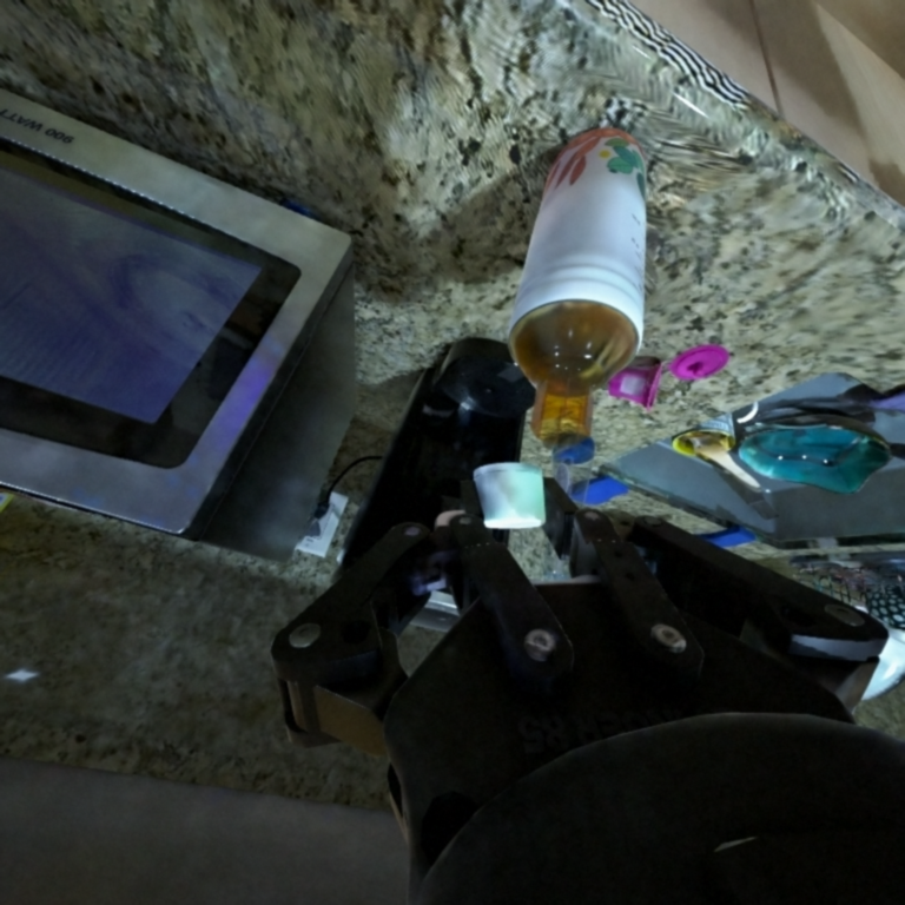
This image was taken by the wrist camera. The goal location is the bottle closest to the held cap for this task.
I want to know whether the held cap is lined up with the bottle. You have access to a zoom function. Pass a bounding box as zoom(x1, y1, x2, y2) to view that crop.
zoom(370, 370, 590, 590)
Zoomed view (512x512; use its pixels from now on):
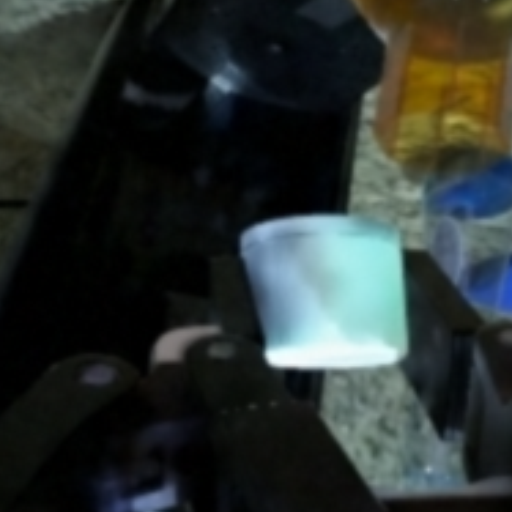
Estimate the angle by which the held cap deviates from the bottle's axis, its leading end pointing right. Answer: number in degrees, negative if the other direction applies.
-12
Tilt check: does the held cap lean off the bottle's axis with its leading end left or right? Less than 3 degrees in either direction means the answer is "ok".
Left
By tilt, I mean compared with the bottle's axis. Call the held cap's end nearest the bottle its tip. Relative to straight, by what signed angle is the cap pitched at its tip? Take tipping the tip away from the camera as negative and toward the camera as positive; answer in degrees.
+8°
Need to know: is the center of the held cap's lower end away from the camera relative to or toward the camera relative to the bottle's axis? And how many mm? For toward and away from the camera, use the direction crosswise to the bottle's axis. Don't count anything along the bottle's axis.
Away, 9 mm
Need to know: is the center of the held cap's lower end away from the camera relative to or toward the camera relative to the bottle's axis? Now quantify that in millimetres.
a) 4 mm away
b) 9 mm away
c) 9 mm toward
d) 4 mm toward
b
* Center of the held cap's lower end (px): (319, 236)
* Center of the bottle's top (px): (440, 143)
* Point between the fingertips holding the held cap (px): (312, 295)
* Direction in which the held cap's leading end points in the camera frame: [0.02, -0.95, 0.32]
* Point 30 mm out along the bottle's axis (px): (420, 284)
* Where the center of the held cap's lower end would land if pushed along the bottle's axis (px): (336, 150)
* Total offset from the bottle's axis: 22 mm
